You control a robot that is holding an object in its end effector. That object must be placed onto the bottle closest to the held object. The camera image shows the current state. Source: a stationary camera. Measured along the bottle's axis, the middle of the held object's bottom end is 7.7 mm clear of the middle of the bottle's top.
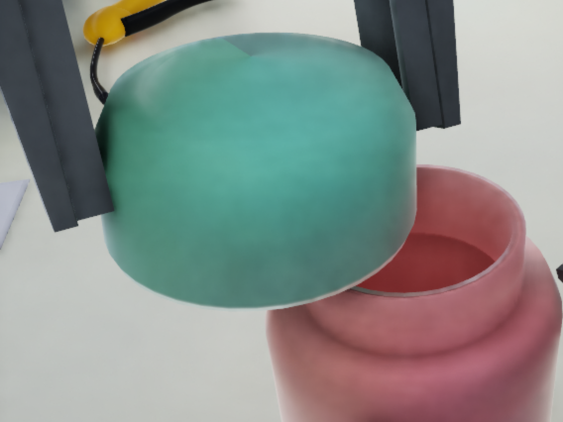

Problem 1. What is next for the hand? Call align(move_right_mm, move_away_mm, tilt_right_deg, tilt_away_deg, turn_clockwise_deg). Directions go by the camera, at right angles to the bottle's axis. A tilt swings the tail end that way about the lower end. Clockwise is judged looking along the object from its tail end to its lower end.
align(34.9, 1.0, -4, -2, 0)
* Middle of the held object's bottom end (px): (263, 216)
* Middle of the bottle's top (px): (408, 225)
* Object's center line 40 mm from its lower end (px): (251, 60)
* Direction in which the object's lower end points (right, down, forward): [0.02, 0.85, 0.53]
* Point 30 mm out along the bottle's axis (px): (404, 118)
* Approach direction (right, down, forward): [0.09, 0.82, 0.56]
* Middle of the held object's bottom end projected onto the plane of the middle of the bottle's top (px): (267, 241)
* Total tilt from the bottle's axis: 4°
